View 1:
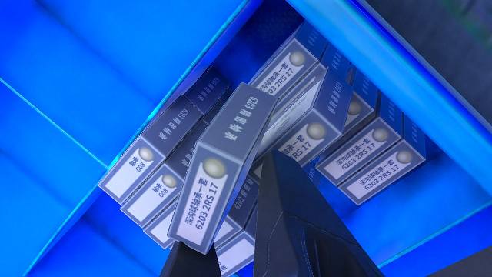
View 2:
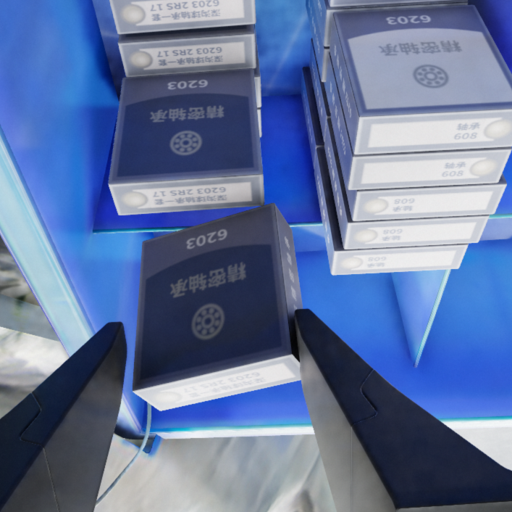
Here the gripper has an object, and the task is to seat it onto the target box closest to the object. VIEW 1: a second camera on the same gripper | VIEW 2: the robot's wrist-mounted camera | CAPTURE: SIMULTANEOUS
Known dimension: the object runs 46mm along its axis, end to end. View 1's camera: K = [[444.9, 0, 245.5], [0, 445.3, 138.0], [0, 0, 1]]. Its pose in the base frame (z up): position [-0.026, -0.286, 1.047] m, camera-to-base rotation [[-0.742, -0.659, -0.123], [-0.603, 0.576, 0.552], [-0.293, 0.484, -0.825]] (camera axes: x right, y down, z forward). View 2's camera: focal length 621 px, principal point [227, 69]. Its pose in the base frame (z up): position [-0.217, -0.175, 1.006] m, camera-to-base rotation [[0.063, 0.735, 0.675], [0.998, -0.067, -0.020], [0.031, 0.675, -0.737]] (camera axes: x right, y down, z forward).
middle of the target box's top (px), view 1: [275, 80]
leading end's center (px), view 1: [242, 134]
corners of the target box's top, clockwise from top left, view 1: [294, 36], [319, 60], [259, 119], [235, 98]
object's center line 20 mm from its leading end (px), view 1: [227, 161]
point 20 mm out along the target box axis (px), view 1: [264, 97]
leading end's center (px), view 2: [216, 234]
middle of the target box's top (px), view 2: [201, 128]
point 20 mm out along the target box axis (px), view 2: [201, 170]
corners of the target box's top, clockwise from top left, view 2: [136, 117], [261, 108], [262, 138], [143, 146]
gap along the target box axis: 47.0 mm
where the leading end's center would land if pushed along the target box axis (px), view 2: [214, 124]
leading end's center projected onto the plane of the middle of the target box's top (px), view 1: [271, 89]
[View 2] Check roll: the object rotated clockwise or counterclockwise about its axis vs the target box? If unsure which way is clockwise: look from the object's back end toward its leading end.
counterclockwise
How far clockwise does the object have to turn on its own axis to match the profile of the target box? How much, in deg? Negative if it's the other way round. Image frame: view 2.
+20
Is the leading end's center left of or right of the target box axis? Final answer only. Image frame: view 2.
right
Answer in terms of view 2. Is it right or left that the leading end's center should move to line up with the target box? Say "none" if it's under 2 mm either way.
left
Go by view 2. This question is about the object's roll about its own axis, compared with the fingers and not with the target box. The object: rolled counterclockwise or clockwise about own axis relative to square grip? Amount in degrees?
20° counterclockwise
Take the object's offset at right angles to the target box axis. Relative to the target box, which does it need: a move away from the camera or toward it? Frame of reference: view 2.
away
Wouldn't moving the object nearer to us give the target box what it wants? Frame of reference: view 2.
No
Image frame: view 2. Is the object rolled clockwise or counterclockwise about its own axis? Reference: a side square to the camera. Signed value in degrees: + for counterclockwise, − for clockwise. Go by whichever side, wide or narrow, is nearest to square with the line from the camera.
+23
